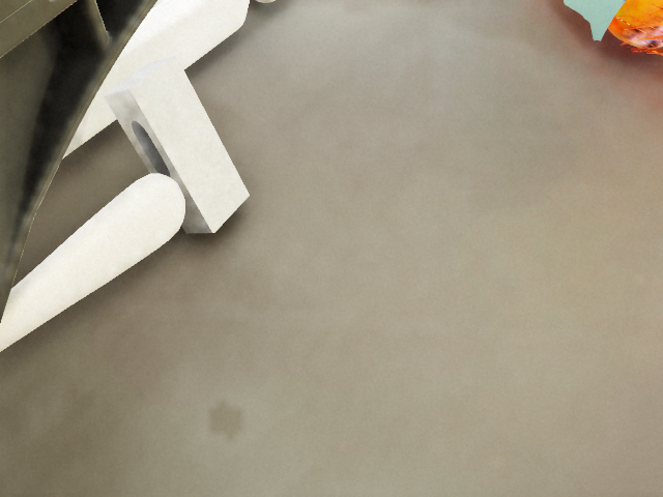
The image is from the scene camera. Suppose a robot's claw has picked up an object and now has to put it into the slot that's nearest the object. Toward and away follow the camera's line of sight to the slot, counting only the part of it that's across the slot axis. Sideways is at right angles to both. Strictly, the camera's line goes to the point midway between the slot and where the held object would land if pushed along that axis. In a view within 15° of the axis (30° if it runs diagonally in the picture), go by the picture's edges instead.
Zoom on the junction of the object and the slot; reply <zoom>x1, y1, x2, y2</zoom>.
<zoom>0, 90, 350, 440</zoom>
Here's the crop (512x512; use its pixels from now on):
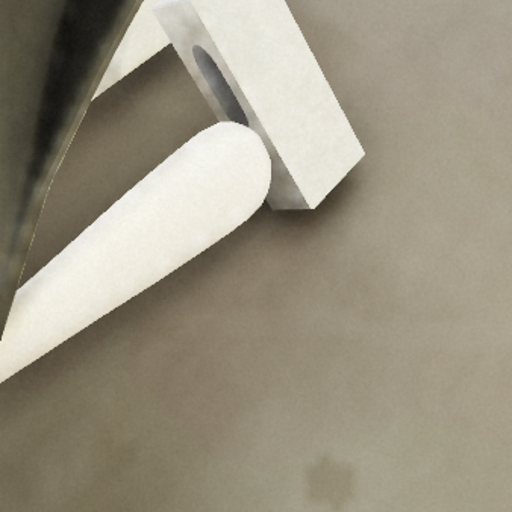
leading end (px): (263, 146)
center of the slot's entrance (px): (221, 89)
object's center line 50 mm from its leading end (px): (87, 282)
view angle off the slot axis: 55 degrees
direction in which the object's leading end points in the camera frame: [0.49, -0.55, 0.67]
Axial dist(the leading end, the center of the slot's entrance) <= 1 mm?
yes
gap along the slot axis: 0.7 mm
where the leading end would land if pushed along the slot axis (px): (265, 145)
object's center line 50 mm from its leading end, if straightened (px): (100, 301)
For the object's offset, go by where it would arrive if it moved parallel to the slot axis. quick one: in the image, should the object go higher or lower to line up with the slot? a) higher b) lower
a
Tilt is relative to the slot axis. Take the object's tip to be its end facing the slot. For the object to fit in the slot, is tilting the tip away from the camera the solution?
No
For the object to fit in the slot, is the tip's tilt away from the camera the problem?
Yes
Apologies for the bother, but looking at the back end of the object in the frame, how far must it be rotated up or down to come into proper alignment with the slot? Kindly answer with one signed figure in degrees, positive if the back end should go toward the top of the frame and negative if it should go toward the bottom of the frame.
-5°
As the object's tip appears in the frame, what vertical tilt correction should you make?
Tip tilted up
